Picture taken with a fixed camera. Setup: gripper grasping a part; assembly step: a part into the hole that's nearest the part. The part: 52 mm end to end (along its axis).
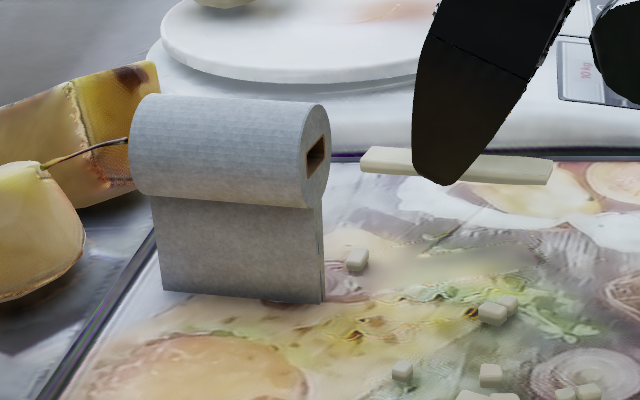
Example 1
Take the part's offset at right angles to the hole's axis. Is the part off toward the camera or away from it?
away
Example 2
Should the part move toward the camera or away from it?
toward
